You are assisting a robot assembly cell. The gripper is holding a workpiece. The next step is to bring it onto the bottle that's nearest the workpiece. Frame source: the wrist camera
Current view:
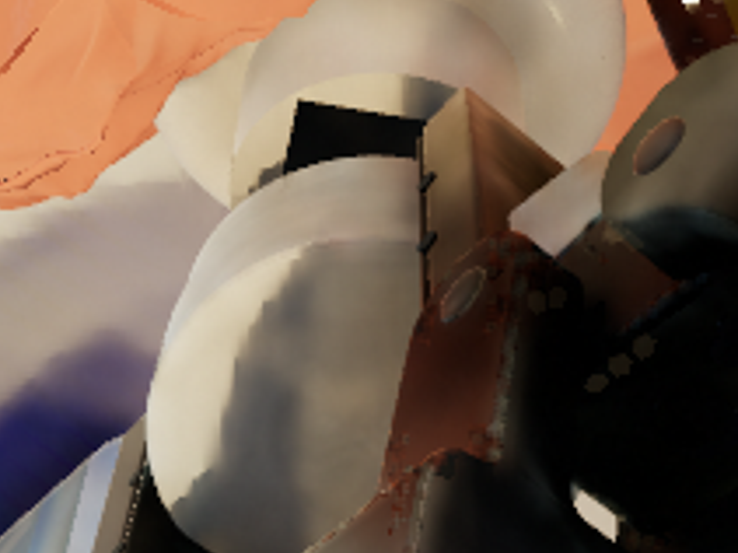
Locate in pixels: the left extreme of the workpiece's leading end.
(180, 331)
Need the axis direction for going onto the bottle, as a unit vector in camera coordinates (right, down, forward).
[-0.07, -0.60, 0.80]
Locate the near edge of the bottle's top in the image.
(385, 72)
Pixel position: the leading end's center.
(376, 333)
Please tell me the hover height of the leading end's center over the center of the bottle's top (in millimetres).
12.4 mm
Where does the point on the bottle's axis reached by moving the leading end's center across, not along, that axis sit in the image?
(380, 279)
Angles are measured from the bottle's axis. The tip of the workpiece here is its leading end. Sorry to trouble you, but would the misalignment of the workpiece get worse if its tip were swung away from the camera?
Yes
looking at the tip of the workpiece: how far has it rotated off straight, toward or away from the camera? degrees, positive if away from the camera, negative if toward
+15°
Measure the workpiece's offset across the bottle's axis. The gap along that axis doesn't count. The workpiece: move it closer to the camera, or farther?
Closer
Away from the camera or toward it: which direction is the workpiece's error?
Away from the camera.
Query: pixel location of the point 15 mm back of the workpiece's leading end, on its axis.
(374, 415)
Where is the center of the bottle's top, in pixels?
(382, 198)
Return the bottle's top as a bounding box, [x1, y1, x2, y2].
[229, 73, 533, 309]
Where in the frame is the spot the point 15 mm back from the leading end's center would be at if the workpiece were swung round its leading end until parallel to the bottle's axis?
(373, 448)
